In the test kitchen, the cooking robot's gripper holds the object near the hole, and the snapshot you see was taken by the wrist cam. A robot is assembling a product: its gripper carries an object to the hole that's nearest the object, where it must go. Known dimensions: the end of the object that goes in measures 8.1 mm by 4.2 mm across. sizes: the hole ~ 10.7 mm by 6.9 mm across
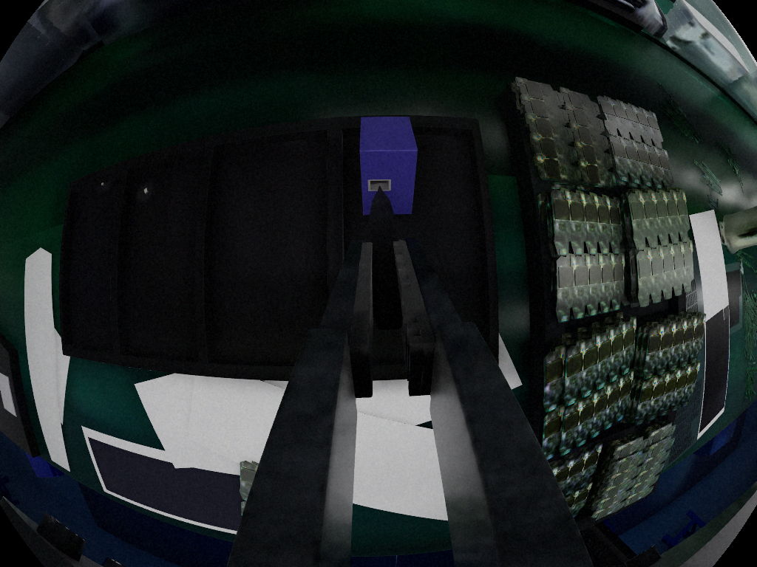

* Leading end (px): (379, 187)
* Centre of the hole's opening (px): (379, 185)
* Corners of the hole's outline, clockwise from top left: (370, 180), (388, 180), (388, 189), (370, 190)
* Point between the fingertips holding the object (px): (384, 257)
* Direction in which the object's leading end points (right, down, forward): [0.00, -0.53, 0.85]
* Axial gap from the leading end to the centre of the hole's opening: 6 mm
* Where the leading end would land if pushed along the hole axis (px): (379, 181)
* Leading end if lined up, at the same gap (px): (379, 191)

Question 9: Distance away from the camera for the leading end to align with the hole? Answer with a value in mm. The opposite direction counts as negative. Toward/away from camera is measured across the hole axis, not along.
3

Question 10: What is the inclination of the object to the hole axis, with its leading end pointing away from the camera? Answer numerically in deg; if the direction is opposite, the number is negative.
24

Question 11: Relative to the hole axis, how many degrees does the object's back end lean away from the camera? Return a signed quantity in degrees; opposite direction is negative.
-24
